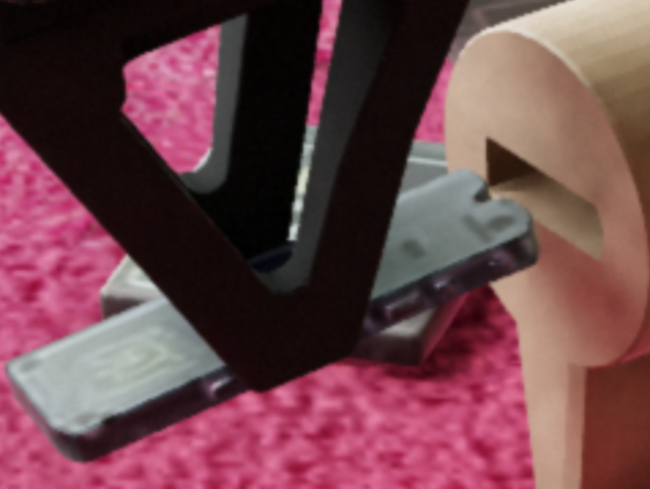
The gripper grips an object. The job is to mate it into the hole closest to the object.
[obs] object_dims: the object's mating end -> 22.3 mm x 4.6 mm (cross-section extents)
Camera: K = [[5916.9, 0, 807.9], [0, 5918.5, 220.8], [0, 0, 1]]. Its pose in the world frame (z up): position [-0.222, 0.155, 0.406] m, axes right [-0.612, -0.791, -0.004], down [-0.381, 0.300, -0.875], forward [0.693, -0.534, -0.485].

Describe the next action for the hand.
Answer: Tilt the object's rear end 4 deg up in the image and 15 deg towards the camera, pivoting on its leading end. Turn it 3 deg clockwise, as seen from its rear end. Then guide it straight in.
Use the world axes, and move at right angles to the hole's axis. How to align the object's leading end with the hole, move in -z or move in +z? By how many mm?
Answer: -z, 0.1 mm
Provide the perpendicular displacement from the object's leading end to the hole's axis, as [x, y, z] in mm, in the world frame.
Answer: [-0.4, 0.0, -0.1]
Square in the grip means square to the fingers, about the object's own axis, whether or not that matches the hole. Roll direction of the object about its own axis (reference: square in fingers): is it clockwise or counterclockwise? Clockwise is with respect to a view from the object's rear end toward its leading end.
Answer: Counterclockwise
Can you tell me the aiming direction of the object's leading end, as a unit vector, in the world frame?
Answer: [-0.19, -0.96, 0.20]
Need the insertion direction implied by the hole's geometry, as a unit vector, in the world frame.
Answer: [0.00, -1.00, 0.00]
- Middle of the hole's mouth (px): [544, 199]
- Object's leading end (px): [515, 207]
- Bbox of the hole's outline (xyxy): [486, 136, 603, 260]
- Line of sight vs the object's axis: 76 deg
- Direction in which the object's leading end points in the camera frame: [0.87, -0.39, 0.29]
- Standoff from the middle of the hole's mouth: 4.2 mm
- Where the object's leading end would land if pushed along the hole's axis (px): [542, 197]
